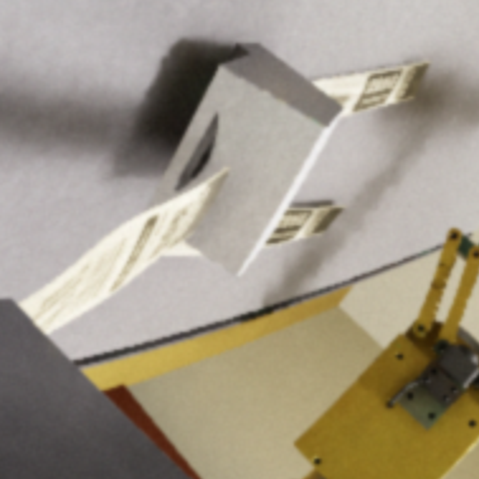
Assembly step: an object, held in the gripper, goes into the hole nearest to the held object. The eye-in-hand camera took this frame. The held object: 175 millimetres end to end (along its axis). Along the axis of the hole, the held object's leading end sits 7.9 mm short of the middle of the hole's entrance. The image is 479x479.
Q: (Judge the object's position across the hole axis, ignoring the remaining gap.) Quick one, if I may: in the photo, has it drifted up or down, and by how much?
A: Down, 12.2 mm
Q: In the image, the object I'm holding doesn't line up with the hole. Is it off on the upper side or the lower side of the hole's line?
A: lower
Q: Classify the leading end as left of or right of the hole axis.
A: Right
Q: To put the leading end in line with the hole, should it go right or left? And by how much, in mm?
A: 7.3 mm left
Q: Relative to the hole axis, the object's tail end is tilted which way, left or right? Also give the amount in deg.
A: 3° right
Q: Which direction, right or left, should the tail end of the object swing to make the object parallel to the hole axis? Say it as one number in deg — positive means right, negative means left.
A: -3
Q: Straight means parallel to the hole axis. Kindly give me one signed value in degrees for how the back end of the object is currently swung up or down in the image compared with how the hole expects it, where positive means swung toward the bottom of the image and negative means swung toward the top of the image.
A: -5°
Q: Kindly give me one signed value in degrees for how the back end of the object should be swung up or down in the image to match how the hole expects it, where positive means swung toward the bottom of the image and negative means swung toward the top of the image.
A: +5°
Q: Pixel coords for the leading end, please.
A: (212, 200)
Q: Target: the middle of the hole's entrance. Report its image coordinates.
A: (201, 155)
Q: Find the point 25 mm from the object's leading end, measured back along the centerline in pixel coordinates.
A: (190, 218)
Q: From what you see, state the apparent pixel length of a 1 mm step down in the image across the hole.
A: 3.0
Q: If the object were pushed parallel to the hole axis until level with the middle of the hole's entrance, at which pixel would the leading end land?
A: (220, 194)
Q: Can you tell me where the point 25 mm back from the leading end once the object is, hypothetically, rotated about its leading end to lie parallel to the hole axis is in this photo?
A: (185, 224)
